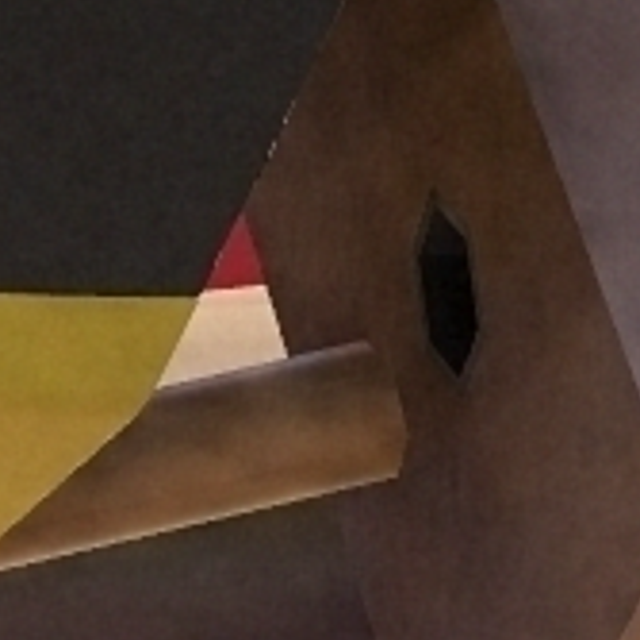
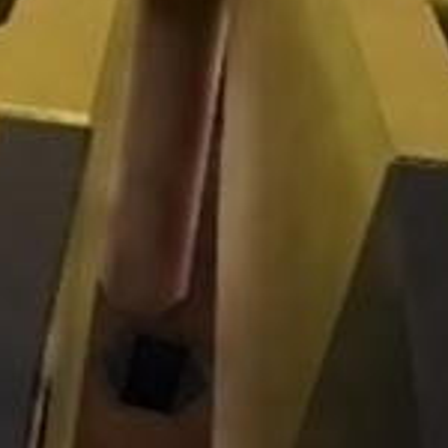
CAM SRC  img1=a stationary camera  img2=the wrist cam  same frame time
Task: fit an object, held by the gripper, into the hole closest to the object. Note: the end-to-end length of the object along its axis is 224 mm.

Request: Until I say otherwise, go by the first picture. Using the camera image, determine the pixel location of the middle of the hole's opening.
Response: (447, 292)

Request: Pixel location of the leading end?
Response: (380, 408)

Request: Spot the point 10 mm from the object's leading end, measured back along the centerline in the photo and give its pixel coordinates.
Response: (214, 447)

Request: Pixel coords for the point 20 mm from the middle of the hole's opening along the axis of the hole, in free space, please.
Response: (103, 329)

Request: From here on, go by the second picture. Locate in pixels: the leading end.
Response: (141, 286)

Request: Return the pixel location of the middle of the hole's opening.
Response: (155, 374)

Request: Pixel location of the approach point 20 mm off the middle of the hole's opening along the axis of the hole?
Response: (197, 213)

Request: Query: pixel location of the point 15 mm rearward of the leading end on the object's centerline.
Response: (160, 150)

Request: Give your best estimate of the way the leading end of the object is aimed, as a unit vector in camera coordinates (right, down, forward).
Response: [-0.16, 0.84, 0.51]

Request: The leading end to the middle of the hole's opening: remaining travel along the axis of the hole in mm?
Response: 5 mm

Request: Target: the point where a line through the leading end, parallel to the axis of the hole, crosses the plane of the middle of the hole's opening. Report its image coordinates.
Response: (132, 322)

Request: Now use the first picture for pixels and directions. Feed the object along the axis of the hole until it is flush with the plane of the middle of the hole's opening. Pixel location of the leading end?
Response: (462, 398)

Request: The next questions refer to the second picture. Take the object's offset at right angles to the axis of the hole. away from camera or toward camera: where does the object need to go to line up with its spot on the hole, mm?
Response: toward camera, 5 mm

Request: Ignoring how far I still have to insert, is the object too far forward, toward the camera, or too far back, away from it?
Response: It's too far back.

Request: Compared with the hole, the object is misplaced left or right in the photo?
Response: Left

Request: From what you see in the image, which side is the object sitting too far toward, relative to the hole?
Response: The left

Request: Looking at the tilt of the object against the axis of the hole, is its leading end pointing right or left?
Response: Right

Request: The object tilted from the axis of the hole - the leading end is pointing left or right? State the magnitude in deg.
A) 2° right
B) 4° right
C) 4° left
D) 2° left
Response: B

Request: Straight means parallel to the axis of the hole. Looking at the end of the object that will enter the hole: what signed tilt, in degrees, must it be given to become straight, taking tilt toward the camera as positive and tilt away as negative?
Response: -4°

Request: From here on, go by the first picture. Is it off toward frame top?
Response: No

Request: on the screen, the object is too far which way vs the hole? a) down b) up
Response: a
